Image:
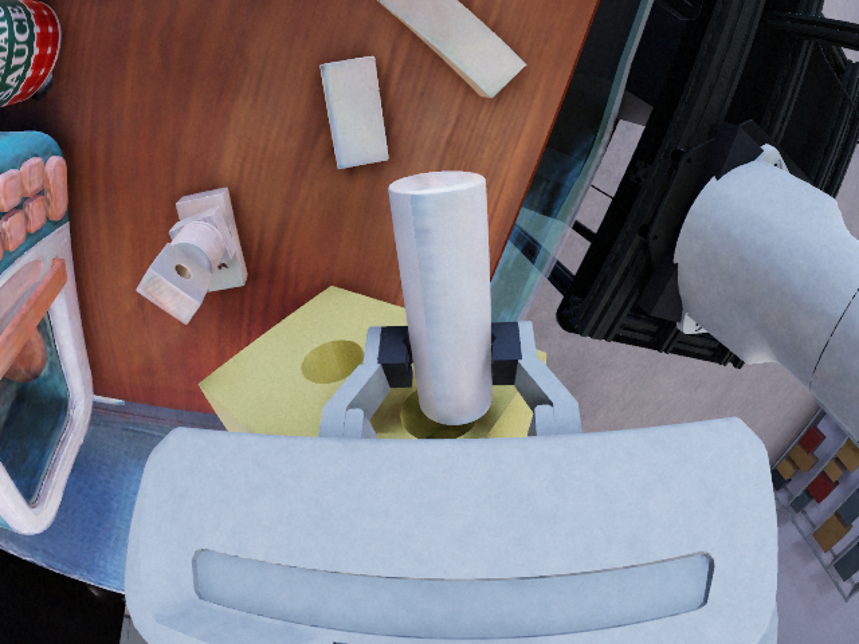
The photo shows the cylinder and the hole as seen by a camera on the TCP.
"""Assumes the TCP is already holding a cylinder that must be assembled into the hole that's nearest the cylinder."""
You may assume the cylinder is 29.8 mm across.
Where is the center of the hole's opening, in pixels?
(440, 410)

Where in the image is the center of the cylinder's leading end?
(455, 399)

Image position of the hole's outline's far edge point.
(436, 382)

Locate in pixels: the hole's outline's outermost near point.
(444, 441)

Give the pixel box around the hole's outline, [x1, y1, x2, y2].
[400, 382, 480, 442]

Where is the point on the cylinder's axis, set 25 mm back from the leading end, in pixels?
(451, 350)

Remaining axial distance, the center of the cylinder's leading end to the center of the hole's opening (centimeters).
0.63 cm

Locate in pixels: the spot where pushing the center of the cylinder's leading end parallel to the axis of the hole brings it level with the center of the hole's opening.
(457, 409)

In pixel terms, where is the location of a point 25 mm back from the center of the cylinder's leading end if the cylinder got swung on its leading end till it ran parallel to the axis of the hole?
(449, 353)

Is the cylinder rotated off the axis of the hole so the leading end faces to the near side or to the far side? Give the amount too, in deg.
near side, 4°

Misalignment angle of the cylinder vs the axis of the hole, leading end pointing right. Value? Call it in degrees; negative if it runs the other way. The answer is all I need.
-2

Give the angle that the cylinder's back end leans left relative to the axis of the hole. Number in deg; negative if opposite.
-2
